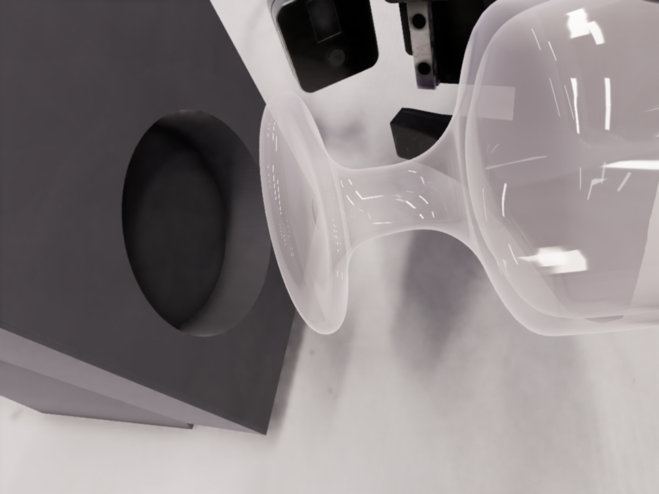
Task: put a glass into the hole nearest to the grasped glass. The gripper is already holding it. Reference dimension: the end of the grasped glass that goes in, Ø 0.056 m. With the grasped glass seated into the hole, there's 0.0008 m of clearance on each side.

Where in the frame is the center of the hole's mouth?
[215, 224]
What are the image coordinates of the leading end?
[304, 216]
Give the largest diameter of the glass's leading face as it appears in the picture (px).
244 px
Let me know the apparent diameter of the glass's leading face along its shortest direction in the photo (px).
64 px
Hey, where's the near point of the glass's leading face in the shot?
[262, 215]
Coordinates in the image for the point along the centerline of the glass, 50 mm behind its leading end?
[528, 173]
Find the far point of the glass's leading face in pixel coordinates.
[327, 216]
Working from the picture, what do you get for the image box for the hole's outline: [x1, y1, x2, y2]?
[121, 110, 271, 336]
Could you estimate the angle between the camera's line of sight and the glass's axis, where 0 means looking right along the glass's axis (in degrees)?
76°
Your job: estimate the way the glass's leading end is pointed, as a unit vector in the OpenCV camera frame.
[-0.97, 0.16, 0.20]
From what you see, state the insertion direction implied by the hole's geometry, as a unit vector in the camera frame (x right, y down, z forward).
[-0.93, 0.04, 0.37]
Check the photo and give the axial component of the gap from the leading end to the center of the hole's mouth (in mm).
26 mm
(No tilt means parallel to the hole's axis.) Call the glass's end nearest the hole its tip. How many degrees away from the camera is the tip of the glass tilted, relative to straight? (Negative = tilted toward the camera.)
-10°
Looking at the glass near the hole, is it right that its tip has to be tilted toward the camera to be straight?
No
